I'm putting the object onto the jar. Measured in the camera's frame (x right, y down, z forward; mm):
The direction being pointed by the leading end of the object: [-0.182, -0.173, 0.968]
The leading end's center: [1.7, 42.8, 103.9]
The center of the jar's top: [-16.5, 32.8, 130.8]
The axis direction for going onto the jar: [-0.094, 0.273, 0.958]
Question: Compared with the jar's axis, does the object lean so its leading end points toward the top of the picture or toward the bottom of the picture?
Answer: up

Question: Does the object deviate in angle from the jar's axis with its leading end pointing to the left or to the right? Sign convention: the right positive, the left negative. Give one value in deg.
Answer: -5.6

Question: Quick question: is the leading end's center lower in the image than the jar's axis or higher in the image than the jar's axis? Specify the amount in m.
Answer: 0.017 m lower

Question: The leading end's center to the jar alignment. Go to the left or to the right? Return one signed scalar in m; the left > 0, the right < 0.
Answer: 0.016
